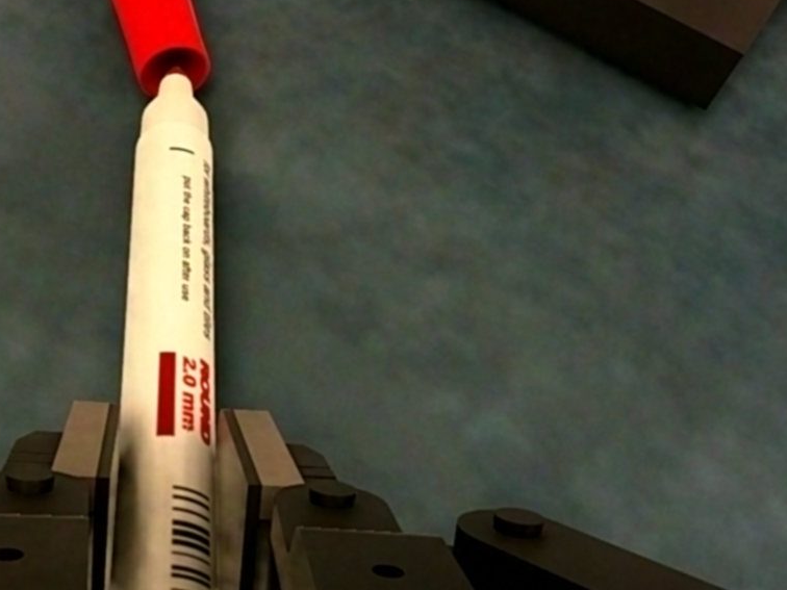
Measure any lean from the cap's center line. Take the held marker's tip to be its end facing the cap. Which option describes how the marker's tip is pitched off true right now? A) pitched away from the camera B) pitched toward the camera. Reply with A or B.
A
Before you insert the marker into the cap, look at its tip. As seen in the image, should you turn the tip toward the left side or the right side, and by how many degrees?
The left side, 11 degrees
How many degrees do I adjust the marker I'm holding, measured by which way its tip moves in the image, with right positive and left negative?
-11°
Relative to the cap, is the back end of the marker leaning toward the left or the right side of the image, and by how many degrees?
Toward the left side, 11 degrees
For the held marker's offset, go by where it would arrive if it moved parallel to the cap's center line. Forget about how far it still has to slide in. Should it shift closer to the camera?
No
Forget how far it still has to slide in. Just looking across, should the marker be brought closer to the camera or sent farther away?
farther away
